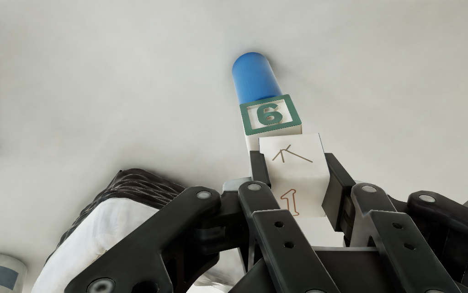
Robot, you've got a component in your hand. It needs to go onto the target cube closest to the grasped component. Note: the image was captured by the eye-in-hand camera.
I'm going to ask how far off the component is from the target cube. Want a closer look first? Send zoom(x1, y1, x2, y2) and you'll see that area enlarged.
zoom(220, 110, 360, 250)
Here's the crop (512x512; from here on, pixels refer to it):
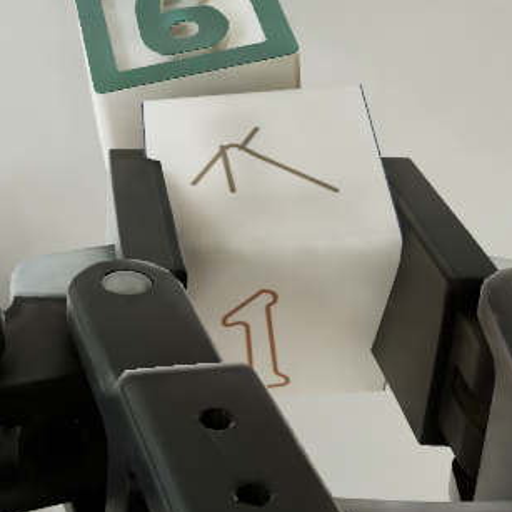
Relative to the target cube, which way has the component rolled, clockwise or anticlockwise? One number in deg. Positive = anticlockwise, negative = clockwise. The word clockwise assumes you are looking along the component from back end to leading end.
-4
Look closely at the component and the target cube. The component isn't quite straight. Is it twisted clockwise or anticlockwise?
clockwise
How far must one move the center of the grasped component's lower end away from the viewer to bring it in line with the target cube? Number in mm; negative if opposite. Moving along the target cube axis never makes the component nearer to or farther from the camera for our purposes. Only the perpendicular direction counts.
-2
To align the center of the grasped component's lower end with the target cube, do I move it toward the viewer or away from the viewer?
toward
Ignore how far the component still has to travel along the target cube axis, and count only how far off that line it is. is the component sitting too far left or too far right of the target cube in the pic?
too far right
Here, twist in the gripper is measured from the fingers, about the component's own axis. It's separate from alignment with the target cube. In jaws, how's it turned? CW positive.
-7°
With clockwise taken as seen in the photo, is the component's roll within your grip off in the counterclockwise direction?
Yes
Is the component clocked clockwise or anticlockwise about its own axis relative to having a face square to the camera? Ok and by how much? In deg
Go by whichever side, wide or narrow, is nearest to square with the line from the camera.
8 degrees clockwise
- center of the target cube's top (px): (207, 152)
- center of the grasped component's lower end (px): (249, 168)
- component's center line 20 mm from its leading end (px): (268, 269)
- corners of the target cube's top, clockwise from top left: (94, 94), (302, 51), (308, 204), (122, 242)
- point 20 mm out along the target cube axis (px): (238, 249)
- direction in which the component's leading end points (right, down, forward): [0.00, -0.65, 0.76]
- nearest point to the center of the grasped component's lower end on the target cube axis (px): (212, 168)
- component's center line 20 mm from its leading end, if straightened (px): (284, 268)
